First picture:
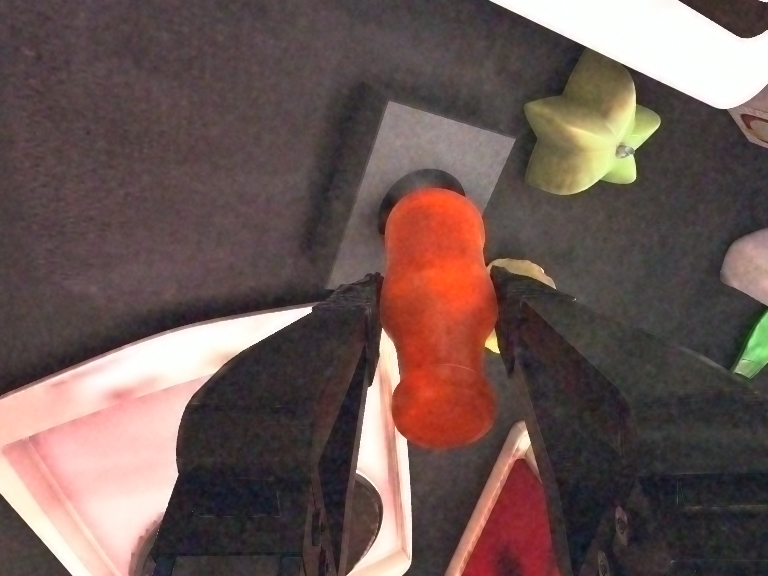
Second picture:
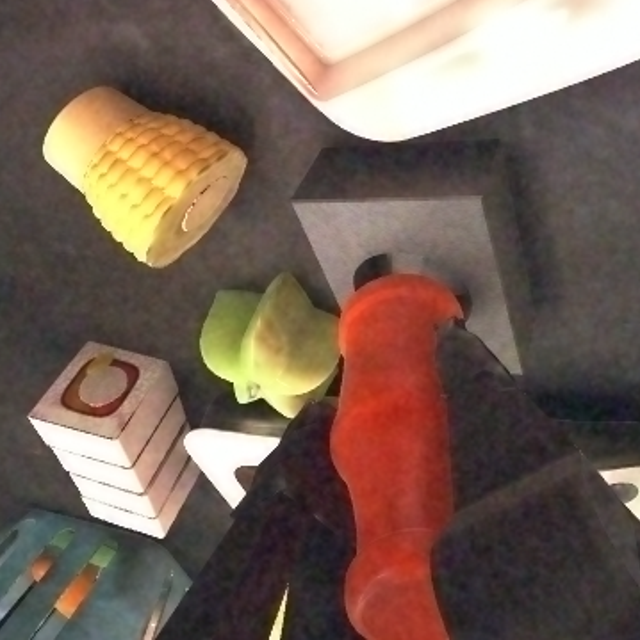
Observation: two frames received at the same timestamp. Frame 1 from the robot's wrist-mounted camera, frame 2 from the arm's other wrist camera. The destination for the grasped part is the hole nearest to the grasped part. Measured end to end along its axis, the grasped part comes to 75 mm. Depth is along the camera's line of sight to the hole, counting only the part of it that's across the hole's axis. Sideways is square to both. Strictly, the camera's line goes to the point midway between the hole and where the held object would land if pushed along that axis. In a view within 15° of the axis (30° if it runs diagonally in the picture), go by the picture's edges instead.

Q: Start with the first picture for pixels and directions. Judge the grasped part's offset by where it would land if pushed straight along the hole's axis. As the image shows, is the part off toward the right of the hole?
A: No
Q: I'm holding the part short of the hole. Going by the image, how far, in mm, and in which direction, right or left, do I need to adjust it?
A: 1 mm, right
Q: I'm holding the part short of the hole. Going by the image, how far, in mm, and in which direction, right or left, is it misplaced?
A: 1 mm, left
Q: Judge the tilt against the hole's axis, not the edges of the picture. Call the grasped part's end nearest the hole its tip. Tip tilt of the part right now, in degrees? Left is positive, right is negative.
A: -20°
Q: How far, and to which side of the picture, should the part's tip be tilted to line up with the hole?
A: 20° to the left
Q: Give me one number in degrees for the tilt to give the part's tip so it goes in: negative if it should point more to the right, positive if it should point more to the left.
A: +20°
